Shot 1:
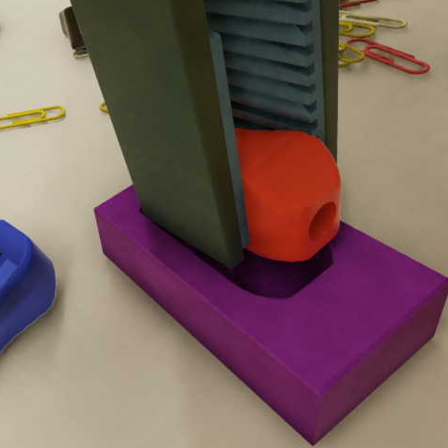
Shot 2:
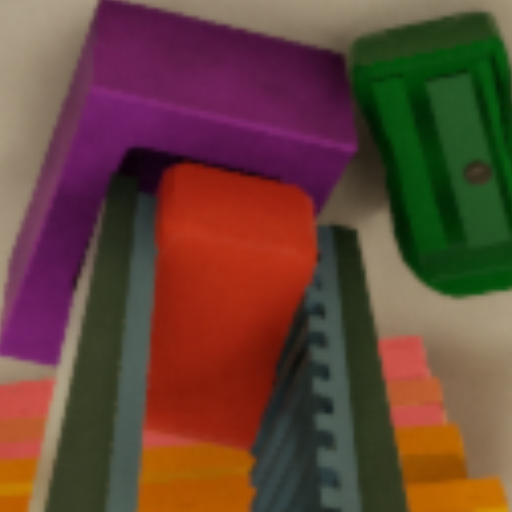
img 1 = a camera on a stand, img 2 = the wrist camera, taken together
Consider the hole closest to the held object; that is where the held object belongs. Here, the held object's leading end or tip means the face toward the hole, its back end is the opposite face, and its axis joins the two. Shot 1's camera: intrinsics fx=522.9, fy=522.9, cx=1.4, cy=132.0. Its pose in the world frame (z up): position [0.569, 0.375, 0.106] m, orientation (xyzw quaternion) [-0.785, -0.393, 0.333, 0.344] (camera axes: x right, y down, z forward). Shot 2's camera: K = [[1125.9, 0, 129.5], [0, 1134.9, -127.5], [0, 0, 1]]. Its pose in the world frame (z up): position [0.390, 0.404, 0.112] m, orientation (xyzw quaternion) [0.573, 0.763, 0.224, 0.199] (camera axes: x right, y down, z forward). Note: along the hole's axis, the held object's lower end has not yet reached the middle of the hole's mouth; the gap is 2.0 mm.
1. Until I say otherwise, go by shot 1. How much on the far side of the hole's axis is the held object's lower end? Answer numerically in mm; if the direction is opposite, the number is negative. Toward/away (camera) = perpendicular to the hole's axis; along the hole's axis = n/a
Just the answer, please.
+4
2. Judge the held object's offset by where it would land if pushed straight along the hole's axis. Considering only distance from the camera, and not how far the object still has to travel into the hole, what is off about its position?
It is too far from the camera
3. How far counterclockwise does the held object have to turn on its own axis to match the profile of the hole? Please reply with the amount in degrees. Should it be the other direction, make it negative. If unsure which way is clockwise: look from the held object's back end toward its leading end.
-3
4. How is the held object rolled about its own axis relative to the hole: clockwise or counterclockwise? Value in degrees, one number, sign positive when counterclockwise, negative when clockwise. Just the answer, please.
+3
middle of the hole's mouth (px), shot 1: (231, 228)
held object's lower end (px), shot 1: (243, 207)
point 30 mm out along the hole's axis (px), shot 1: (229, 112)
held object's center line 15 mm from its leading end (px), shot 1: (237, 152)
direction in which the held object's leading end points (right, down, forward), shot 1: [0.31, 0.80, 0.51]
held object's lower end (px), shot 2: (205, 264)
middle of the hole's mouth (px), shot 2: (168, 250)
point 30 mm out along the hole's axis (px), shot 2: (162, 479)
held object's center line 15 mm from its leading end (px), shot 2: (204, 367)
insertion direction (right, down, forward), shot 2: [0.05, -0.57, 0.82]
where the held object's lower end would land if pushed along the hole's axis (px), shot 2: (205, 251)
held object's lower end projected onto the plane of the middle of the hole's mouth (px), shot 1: (243, 213)
